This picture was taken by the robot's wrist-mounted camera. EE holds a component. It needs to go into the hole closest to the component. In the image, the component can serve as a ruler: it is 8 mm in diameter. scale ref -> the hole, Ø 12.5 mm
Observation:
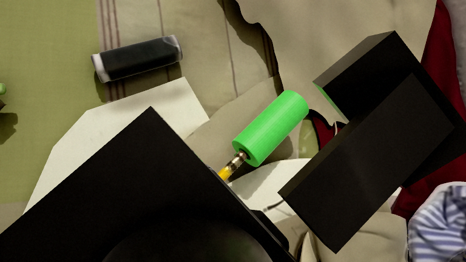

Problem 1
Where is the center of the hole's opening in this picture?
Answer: (244, 154)
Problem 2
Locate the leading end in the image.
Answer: (243, 154)
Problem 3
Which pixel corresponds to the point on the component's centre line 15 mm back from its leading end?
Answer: (229, 168)
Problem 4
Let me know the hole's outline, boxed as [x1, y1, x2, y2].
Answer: [238, 148, 250, 160]
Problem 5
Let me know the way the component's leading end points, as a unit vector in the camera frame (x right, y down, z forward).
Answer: [0.67, -0.65, 0.35]
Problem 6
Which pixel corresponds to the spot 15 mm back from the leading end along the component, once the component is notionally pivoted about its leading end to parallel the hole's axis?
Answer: (229, 168)
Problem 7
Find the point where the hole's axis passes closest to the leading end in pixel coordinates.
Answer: (242, 156)
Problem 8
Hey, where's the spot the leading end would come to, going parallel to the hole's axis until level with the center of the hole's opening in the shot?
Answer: (246, 151)
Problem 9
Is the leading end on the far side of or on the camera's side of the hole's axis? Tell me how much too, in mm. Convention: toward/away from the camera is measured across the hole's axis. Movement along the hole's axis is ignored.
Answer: Hard to tell from this view: somewhere between 12 mm to the camera's side and 0 mm. I'd look again from closer, or from another side.
